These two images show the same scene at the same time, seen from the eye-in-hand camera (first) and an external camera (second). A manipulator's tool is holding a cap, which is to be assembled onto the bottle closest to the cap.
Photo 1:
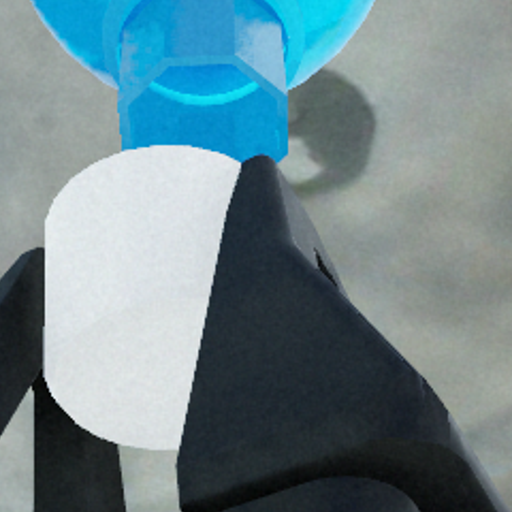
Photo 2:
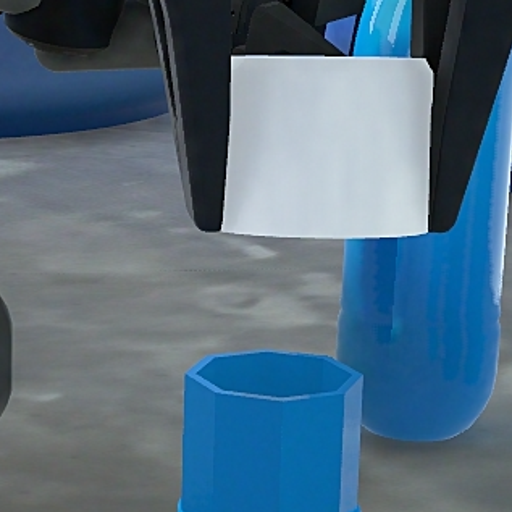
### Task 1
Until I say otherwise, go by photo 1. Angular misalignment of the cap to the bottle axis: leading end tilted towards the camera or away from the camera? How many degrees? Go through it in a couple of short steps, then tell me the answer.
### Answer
Leading end at [164, 233]
20 mm back along its center line: [172, 352]
If it were straight, that would be at [160, 336]
The difference has a component of 17.2 px away from the camera
At about 6.23 px/mm, that's 17.2 / 6.23 = 2.8 mm
Its rear end leans asin(2.8 / 20) = 8° that way, so its leading end points towards the camera
So: Towards, 8°
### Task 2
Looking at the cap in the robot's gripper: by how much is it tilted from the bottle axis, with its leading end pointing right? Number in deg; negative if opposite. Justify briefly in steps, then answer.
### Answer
Leading end at [164, 233]
20 mm back along its center line: [172, 352]
If it were straight, that would be at [160, 336]
The difference has a component of 12.2 px right
At about 8.4 px/mm, that's 12.2 / 8.4 = 1.5 mm
Its rear end leans asin(1.5 / 20) = 4° that way, so its leading end points left
So: -4
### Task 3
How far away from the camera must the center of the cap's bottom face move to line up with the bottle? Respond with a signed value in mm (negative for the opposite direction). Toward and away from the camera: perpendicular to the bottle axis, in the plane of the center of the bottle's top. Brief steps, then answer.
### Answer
Photo 1: leading end at [164, 233], bottle at [203, 129]
Photo 2: leading end at [319, 228], bottle at [274, 374]
Let g be the gap along the axis, d the offset away from photo 1's camera, and s the offset to the right in photo 1
s ≈ -5.2 mm
In photo 1 it looks 13.5 mm out along the axis: 0.55 g + 0.84 d + 0.02 s = 13.5
In photo 2 it looks 20.7 mm out along the axis: 0.96 g + 0.27 d + 0.1 s = 20.7
Solving: g = 21.5 mm, d = 2.1 mm
So: -2.1
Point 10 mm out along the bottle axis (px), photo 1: [204, 169]
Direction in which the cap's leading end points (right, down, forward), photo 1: [-0.09, -0.72, 0.69]
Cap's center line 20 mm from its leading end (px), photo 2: [322, 86]
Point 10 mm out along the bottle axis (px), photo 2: [276, 306]
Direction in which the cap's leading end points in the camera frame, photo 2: [-0.01, 0.99, 0.11]
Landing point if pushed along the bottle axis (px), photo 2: [313, 375]
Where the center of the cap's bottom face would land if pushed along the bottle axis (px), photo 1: [167, 141]
